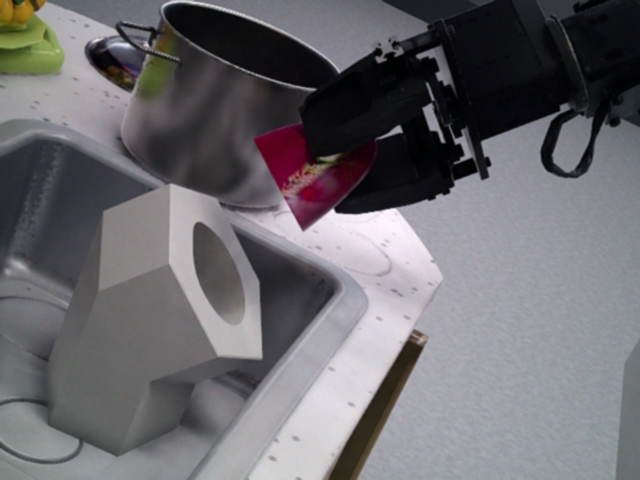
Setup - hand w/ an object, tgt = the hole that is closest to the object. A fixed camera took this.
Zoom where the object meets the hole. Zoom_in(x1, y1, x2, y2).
zoom_in(110, 90, 450, 430)
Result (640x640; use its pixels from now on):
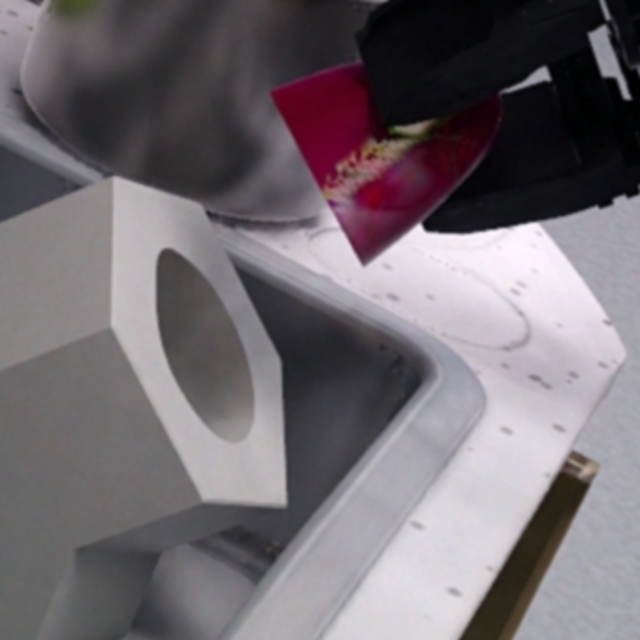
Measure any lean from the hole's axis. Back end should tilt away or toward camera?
toward
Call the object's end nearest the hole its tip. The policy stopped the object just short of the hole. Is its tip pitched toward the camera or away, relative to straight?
Its tip is pitched toward the camera.
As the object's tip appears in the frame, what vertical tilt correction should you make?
Tip tilted up
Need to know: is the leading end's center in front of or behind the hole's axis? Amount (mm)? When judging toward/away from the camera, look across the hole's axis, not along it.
9.2 mm behind
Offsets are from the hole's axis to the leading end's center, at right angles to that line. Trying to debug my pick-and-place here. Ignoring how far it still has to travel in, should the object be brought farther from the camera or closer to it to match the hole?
Closer
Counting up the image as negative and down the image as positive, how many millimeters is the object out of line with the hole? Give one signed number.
-24.4 mm
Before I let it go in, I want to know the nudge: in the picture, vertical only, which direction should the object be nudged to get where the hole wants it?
Down
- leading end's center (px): (316,179)
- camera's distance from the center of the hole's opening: 53.6 cm
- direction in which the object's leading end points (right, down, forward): [-0.88, 0.47, 0.00]
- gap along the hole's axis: 34.8 mm
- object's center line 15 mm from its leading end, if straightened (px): (378,155)
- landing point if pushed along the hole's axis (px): (178,235)
